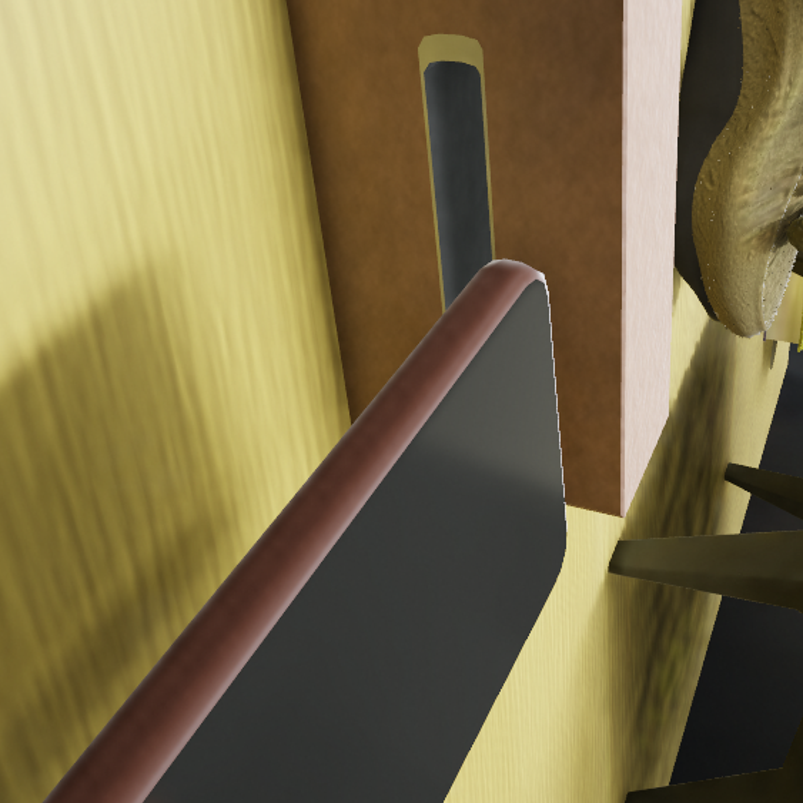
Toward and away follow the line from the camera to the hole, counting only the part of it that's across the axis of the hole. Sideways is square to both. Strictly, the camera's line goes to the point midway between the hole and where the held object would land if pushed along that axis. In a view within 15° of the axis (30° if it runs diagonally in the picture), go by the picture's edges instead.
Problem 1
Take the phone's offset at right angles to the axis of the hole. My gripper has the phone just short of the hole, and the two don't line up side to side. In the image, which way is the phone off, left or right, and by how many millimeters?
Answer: Right, 31 mm
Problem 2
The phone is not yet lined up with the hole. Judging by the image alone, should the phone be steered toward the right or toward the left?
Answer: Toward the left
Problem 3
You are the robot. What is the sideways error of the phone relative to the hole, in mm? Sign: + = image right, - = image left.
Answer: +31 mm
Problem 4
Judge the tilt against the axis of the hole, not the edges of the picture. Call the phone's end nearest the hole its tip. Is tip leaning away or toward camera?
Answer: toward
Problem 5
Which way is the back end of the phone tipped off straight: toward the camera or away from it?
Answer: The back end is tipped away from the camera.
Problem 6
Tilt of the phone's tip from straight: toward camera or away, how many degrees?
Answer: Toward, 8°
